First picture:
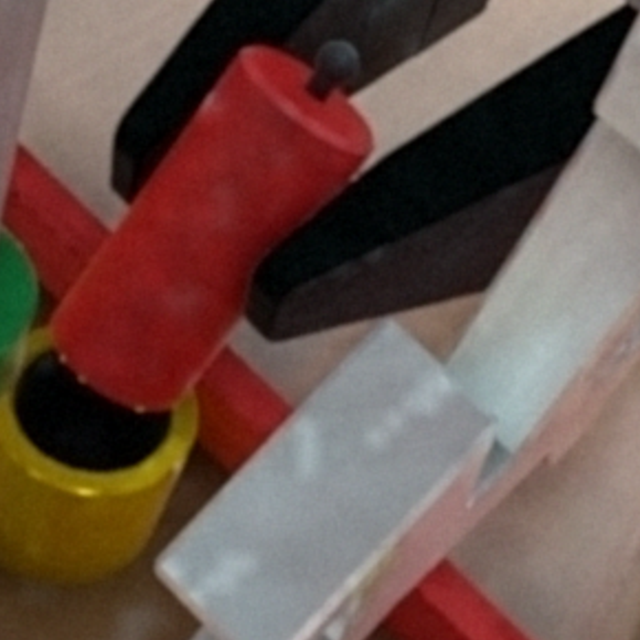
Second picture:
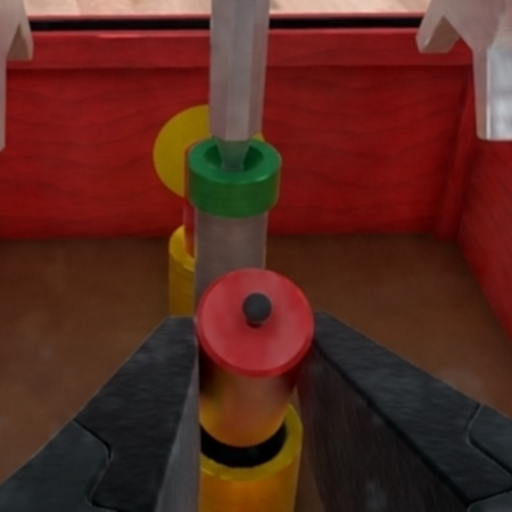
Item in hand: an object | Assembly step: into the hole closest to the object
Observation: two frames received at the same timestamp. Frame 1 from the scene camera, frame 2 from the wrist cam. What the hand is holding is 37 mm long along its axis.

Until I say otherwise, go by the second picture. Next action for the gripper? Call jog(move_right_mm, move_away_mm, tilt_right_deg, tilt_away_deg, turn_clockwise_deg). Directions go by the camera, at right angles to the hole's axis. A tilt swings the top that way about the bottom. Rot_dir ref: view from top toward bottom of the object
jog(0.0, 0.6, -2, 26, 0)

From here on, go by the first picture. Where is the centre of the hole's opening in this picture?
[96, 402]

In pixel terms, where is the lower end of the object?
[115, 361]

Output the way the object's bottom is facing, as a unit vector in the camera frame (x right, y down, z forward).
[-0.61, 0.73, 0.32]

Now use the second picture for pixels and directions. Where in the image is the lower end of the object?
[240, 400]

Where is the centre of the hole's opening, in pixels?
[238, 426]

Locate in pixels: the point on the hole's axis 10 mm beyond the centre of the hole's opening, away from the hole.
[241, 381]

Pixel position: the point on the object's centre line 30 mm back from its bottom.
[253, 325]

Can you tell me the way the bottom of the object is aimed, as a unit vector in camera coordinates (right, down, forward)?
[0.01, 0.53, 0.85]

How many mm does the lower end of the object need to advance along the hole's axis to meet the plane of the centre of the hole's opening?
6 mm

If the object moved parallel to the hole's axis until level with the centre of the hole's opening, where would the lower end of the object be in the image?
[238, 429]

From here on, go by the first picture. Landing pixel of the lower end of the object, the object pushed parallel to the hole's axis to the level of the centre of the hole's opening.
[101, 400]
